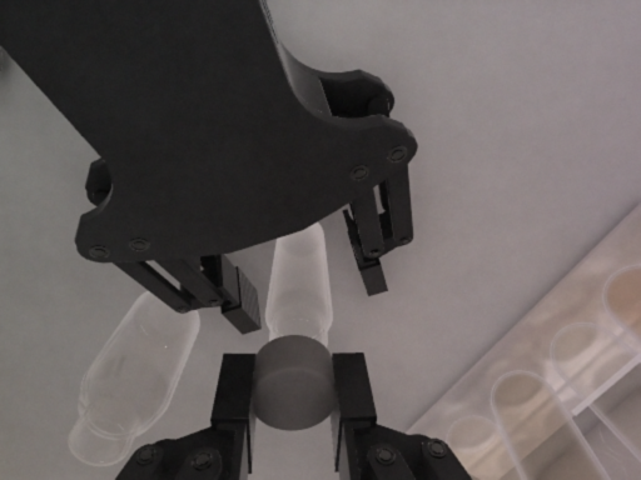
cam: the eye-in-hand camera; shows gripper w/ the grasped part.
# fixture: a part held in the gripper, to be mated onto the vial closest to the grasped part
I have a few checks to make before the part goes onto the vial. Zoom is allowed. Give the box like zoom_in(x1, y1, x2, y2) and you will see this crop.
zoom_in(240, 300, 370, 430)
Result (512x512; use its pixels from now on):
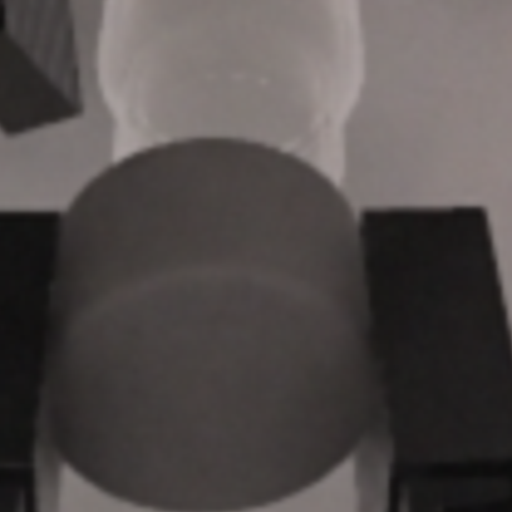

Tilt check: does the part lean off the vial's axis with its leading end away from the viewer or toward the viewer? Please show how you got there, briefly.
Leading end at (208, 255)
10 mm back along its center line: (207, 373)
If it were straight, that would be at (204, 365)
The difference has a component of 8.0 px away from the viewer
At about 13.05 px/mm, that's 8.0 / 13.05 = 0.6 mm
Its rear end leans asin(0.6 / 10) = 3° that way, so its leading end points toward the viewer
Final answer: Toward

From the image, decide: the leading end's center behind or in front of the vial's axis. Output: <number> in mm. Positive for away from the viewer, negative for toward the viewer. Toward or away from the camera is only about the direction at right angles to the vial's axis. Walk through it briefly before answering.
Leading end at (208, 255), vial at (229, 173)
Gap along the axis ≈ 8.5 mm
Pushed straight on, it lands at (210, 176)
Its miss has a component of 3.0 px away from the viewer
Scale that way ≈ 11.86 px/mm
Offset = 3.0 / 11.86 = 0.3 mm
Final answer: 0.3

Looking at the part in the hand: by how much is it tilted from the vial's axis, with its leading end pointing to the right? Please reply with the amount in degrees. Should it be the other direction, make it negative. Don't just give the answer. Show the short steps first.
Leading end at (208, 255)
10 mm back along its center line: (207, 373)
If it were straight, that would be at (204, 365)
The difference has a component of 3.2 px to the right
At about 16.73 px/mm, that's 3.2 / 16.73 = 0.2 mm
Its rear end leans asin(0.2 / 10) = 1° that way, so its leading end points to the left
Final answer: -1
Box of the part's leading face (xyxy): [50, 132, 363, 369]
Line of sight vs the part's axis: 43°
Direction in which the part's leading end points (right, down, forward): [-0.05, -0.45, 0.89]
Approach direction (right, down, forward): [-0.04, -0.39, 0.92]
